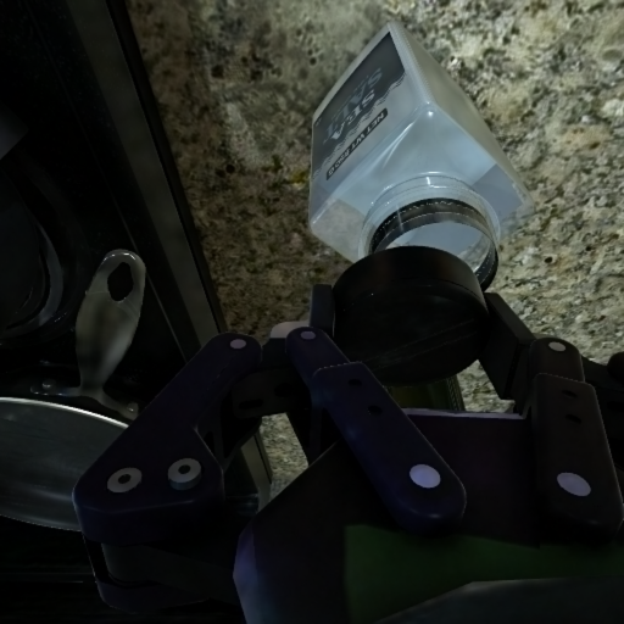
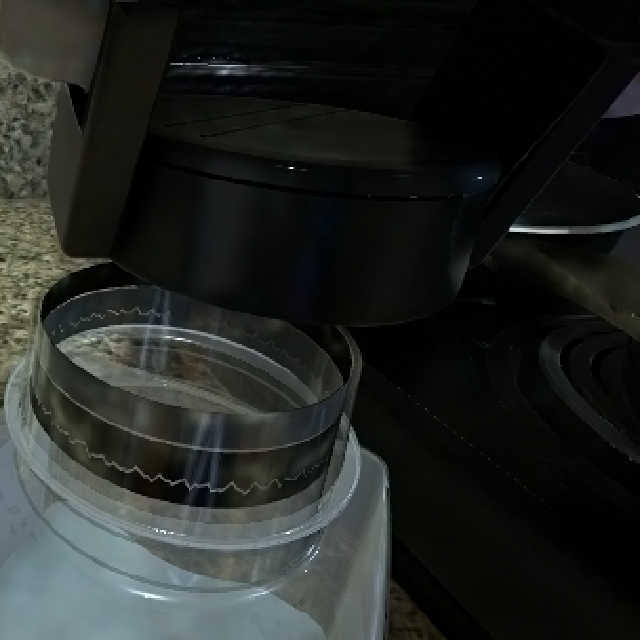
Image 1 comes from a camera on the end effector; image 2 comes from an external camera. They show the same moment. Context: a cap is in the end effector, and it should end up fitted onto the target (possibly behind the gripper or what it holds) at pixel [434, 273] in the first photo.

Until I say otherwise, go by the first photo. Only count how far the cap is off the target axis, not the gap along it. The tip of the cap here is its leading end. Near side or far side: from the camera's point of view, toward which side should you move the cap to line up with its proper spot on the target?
Near side
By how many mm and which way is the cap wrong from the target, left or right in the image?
13.7 mm left
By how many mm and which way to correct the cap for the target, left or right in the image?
13.7 mm right
